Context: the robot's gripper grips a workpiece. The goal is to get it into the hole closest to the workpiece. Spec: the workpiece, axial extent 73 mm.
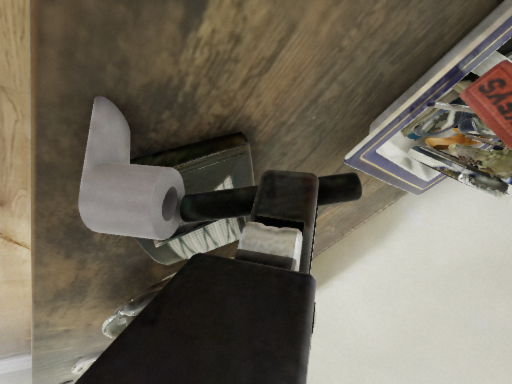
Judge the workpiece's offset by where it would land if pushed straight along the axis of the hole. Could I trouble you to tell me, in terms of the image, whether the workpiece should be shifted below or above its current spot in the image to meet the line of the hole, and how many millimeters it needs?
Above, 1.6 mm
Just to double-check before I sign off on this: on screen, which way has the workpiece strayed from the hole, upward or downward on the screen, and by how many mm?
Downward, 1.6 mm
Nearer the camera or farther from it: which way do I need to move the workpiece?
Nearer the camera.
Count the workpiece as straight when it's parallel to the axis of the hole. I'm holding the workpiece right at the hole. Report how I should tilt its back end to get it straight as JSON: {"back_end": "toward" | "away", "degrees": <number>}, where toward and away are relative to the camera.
{"back_end": "away", "degrees": 3}
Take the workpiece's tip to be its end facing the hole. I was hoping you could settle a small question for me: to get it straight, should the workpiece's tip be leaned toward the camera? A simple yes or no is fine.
Yes
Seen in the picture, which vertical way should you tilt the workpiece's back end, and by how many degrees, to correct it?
Down, 13°
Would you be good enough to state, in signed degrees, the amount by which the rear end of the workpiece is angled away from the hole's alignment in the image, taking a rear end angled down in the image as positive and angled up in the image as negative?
-13°
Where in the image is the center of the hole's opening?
(170, 203)
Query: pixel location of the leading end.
(183, 208)
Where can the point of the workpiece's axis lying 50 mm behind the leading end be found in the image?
(300, 193)
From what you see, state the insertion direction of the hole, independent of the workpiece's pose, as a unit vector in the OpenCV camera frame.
[-0.99, -0.09, 0.12]
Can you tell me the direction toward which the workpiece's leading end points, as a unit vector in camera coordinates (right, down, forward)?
[-0.98, 0.13, 0.15]
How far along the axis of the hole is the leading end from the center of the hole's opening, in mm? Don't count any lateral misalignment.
1.9 mm
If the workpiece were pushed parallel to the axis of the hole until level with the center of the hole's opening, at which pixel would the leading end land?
(179, 208)
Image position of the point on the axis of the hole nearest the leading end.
(174, 204)
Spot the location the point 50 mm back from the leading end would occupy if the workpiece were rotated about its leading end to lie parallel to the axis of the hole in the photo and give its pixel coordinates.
(301, 221)
